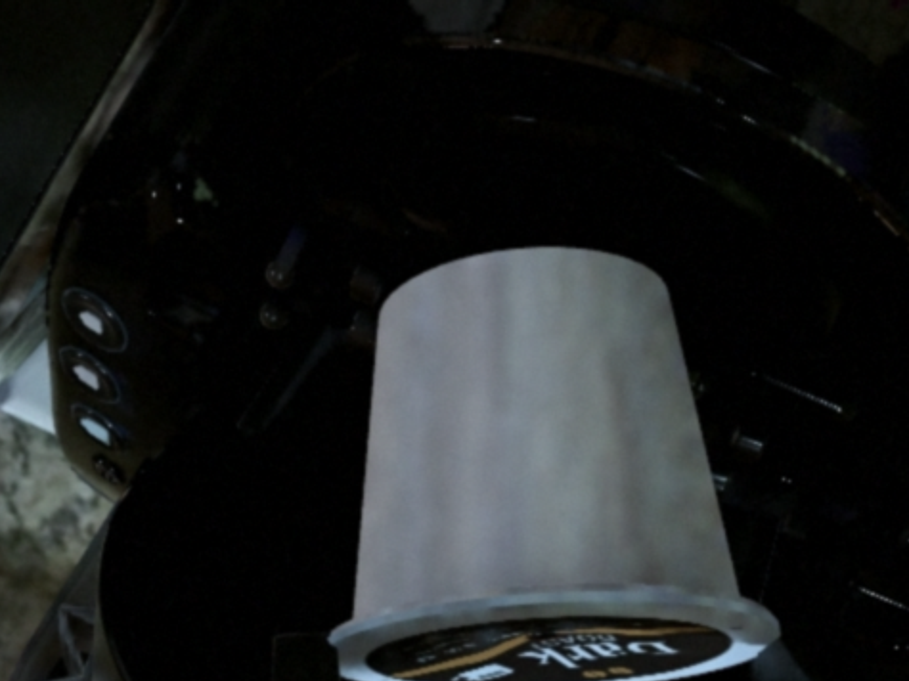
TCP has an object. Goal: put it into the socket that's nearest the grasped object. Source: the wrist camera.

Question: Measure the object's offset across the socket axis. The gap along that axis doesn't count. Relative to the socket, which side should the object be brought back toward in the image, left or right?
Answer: Right

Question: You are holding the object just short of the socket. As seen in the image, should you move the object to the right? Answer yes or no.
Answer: Yes

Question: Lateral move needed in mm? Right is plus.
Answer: 6.2 mm

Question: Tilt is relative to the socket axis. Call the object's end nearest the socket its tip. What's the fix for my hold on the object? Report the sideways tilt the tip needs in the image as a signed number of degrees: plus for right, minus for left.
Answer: 26°

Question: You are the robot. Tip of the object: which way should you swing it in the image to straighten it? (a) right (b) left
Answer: a

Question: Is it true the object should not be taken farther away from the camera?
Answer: No

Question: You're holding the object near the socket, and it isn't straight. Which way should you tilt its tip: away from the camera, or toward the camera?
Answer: toward

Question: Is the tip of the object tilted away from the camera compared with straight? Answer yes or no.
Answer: yes
